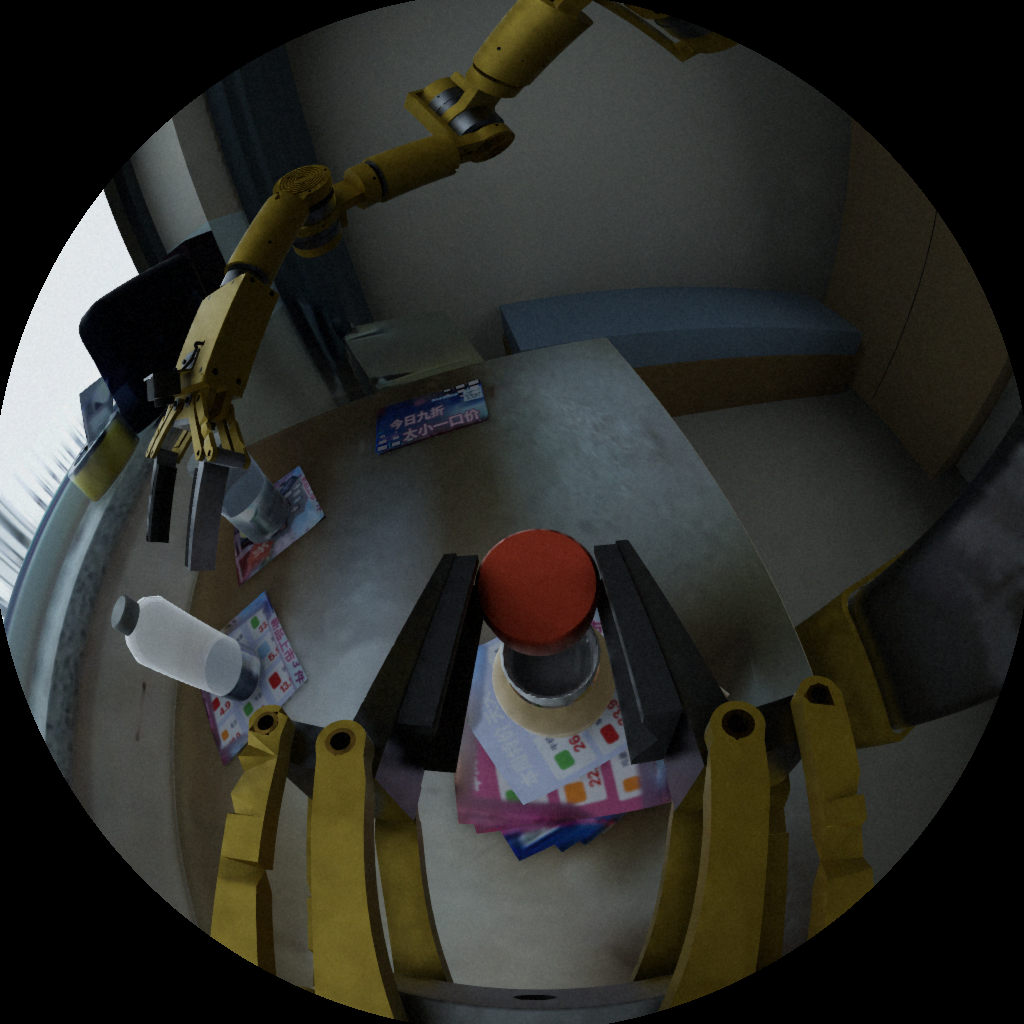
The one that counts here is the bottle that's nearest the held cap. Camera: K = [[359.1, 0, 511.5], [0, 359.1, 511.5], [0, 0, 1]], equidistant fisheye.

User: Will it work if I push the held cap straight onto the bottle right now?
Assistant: No. Swing the held cap's top 4.4° farther from the camera, pivoting on its lower end. Move the held cap 18 mm closer to the camera. Then slide it straight on.
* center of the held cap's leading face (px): (540, 601)
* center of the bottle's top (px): (550, 652)
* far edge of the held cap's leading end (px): (530, 552)
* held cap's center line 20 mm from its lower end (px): (536, 582)
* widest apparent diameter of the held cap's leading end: 110 px
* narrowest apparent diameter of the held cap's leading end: 103 px
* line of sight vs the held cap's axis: 17.7°
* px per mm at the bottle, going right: 2.8
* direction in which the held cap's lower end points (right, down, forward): [0.13, 0.52, 0.84]
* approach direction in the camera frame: [0.14, 0.59, 0.80]
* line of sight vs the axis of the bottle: 13.8°

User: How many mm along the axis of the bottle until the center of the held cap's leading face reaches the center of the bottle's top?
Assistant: Can't tell exactly when looking along the axis: about 0 to 14 mm. A side view would settle it.
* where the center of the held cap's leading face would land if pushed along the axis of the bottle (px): (541, 607)
